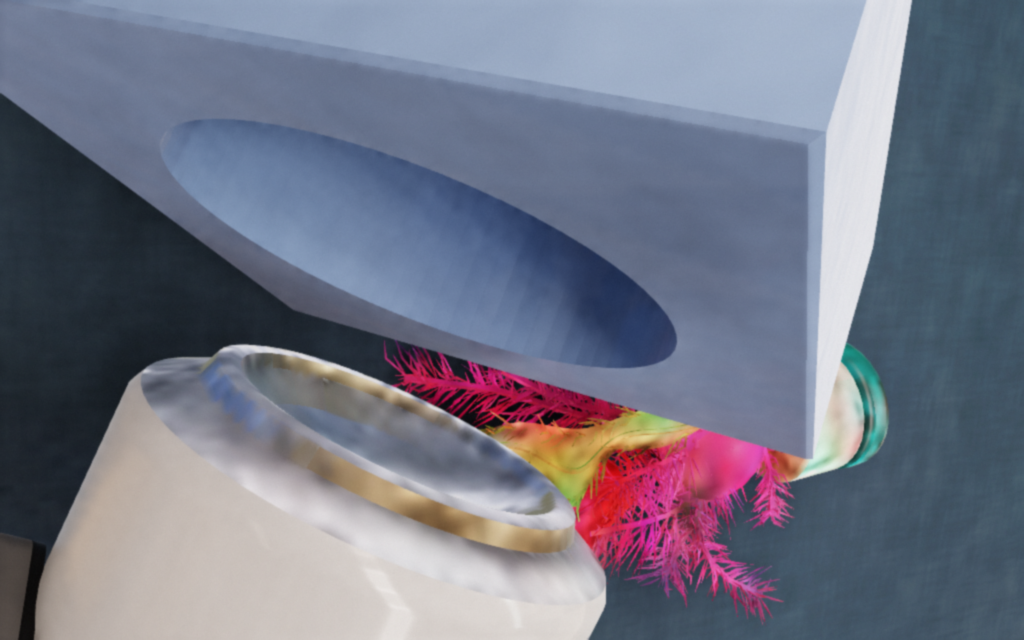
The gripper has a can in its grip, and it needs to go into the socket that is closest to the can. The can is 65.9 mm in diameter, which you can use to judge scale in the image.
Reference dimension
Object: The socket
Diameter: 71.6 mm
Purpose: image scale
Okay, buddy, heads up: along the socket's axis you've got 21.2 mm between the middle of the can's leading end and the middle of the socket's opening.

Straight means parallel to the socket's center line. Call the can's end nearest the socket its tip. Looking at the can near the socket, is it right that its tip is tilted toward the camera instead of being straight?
Yes
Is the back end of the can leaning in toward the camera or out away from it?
away
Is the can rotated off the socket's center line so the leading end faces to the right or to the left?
Right
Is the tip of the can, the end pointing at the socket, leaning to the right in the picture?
Yes
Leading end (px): (403, 426)
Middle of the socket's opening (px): (419, 264)
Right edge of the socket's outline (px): (662, 361)
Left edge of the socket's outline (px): (164, 162)
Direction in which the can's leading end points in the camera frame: [0.44, -0.90, -0.07]
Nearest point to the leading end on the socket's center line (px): (360, 410)
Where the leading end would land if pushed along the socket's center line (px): (461, 279)
